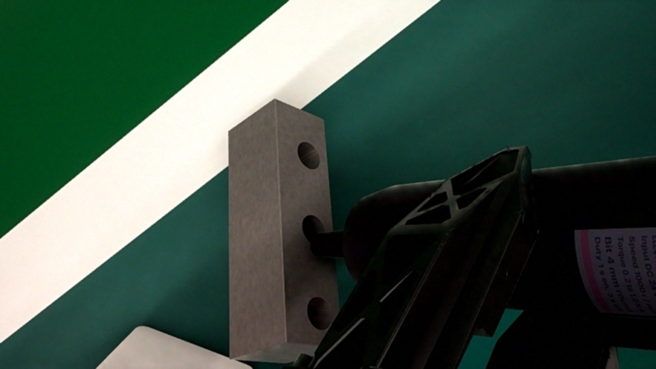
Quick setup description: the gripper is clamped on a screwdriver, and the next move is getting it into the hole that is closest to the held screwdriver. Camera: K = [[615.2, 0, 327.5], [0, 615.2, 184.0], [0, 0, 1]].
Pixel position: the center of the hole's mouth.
(313, 229)

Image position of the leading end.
(318, 244)

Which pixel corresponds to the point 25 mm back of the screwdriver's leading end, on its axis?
(373, 243)

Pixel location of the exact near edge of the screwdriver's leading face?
(310, 248)

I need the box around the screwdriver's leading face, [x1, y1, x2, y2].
[309, 232, 327, 256]

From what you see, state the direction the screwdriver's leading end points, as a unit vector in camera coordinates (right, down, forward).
[-0.68, 0.09, 0.73]

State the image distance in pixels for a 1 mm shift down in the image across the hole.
2.9

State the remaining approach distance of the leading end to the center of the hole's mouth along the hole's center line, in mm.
1.4 mm

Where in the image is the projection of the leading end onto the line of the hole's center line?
(316, 228)

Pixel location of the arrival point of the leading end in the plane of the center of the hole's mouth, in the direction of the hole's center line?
(316, 245)

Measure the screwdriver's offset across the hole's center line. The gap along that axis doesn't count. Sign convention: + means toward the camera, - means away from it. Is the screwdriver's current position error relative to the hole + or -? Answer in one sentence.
The error is +.

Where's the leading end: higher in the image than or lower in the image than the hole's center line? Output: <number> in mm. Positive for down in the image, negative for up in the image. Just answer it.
5.3

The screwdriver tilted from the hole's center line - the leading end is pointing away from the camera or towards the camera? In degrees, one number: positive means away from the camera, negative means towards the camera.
8

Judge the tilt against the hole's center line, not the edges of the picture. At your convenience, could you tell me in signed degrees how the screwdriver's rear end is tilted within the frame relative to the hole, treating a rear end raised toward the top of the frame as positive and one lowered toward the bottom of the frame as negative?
-14°

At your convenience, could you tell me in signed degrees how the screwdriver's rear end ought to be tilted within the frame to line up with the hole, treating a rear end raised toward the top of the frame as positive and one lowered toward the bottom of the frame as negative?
+14°
